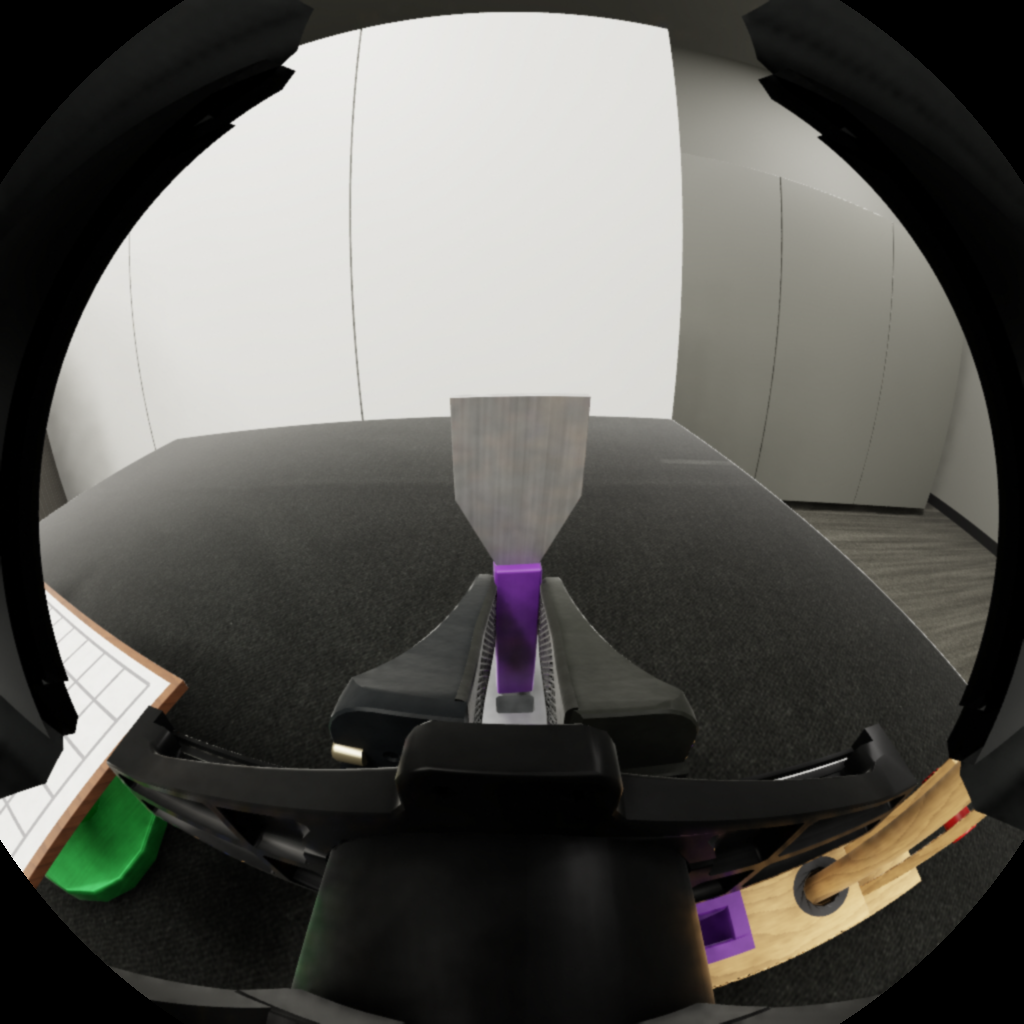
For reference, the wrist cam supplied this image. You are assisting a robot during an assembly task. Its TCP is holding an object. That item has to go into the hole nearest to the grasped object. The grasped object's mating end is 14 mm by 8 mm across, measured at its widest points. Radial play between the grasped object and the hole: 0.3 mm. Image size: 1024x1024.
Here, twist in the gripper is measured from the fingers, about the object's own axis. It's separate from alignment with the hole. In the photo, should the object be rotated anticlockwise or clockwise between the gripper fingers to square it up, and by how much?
It should be rotated 7° clockwise between the fingers.
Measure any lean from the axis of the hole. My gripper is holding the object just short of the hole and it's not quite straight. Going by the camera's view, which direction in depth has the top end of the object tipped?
Toward the camera
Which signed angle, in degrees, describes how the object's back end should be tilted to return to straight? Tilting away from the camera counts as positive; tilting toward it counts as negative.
+4°
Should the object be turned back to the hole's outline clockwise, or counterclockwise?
clockwise
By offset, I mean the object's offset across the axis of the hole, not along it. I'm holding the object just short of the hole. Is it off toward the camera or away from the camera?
It's off away from the camera.
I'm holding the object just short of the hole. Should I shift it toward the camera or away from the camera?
I should shift it toward the camera.
